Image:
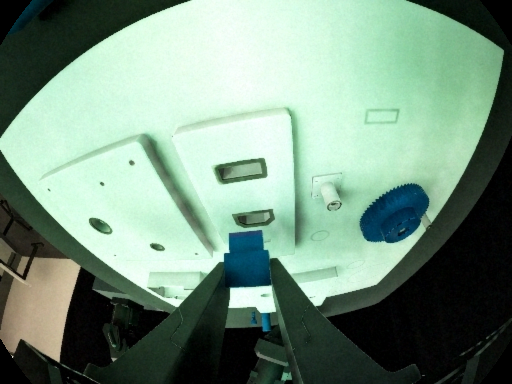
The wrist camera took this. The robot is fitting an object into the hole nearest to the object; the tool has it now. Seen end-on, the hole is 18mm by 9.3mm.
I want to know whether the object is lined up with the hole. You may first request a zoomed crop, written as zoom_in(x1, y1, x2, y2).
zoom_in(160, 150, 330, 320)
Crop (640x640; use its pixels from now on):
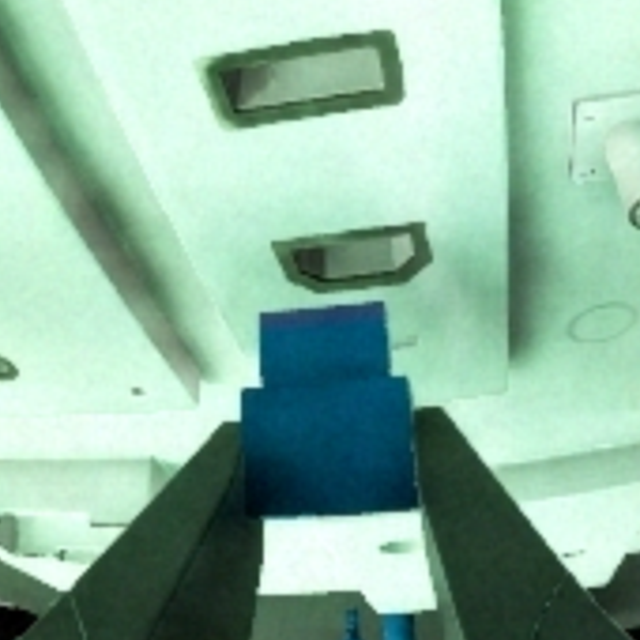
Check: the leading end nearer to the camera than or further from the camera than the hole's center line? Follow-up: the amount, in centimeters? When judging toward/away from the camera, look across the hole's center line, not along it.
1.0 cm nearer
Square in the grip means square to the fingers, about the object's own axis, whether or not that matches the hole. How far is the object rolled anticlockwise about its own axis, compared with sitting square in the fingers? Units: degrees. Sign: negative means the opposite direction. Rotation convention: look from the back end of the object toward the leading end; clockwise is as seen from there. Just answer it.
+1.7
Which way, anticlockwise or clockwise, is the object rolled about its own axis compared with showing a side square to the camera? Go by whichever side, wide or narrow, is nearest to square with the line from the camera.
anticlockwise
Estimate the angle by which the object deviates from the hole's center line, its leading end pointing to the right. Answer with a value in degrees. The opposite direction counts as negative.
-1.4
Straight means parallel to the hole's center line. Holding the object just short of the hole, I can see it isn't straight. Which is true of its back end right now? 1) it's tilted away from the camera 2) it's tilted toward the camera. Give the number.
1
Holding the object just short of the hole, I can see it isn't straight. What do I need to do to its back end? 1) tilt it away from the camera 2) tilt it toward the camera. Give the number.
2
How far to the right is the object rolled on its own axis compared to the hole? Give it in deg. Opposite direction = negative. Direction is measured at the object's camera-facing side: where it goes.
-1.1
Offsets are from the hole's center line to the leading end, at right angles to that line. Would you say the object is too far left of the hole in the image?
Yes
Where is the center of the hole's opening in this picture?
x=354, y=261
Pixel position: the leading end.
x=325, y=315
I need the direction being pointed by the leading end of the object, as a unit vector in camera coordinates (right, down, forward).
[-0.07, -0.87, 0.48]
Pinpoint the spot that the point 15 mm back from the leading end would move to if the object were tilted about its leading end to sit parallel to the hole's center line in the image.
x=327, y=416
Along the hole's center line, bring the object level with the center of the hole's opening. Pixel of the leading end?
x=323, y=223
